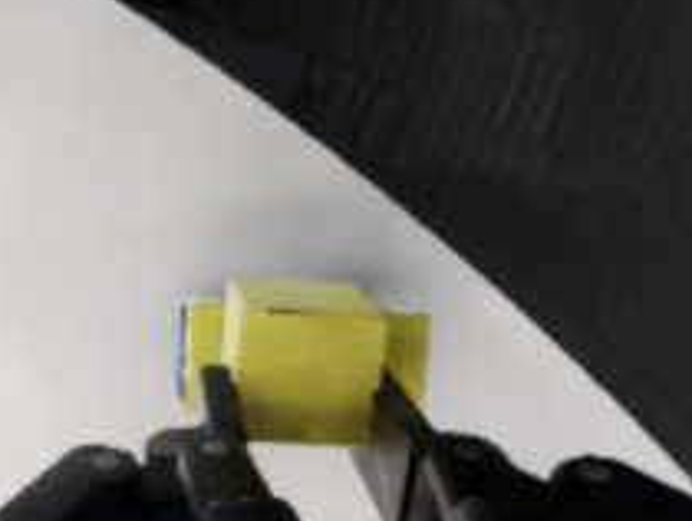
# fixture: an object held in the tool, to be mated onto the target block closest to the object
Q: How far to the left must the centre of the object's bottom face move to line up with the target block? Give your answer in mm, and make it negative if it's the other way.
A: -6.0

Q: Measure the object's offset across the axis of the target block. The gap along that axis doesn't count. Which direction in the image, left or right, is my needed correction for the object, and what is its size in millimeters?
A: Right, 6.0 mm

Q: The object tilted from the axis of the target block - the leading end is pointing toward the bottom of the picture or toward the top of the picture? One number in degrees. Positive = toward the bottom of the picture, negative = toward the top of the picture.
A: -13

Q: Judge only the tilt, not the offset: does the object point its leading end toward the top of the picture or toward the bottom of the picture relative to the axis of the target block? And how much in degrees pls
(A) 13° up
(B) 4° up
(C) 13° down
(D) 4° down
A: A

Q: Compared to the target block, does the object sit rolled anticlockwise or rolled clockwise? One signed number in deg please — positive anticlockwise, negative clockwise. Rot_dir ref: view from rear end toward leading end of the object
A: 0

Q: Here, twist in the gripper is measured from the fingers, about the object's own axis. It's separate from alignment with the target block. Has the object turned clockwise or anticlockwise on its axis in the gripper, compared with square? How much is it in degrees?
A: 2° clockwise

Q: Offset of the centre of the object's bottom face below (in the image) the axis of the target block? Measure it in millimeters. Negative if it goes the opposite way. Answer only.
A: -6.7

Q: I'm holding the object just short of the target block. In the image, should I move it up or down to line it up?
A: down
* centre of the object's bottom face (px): x=286, y=339
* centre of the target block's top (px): x=306, y=365
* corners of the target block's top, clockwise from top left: x=189, y=300, x=432, y=313, x=422, y=429, x=183, y=415
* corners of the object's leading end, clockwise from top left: x=228, y=276, x=358, y=283, x=340, y=400, x=218, y=393
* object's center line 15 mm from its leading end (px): x=296, y=361
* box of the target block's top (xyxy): [183, 300, 432, 429]

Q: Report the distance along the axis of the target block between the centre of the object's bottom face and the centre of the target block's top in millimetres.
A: Can't tell exactly from nearly end-on: roughly 0 to 14 mm. A side view would help.
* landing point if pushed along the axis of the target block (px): x=282, y=337
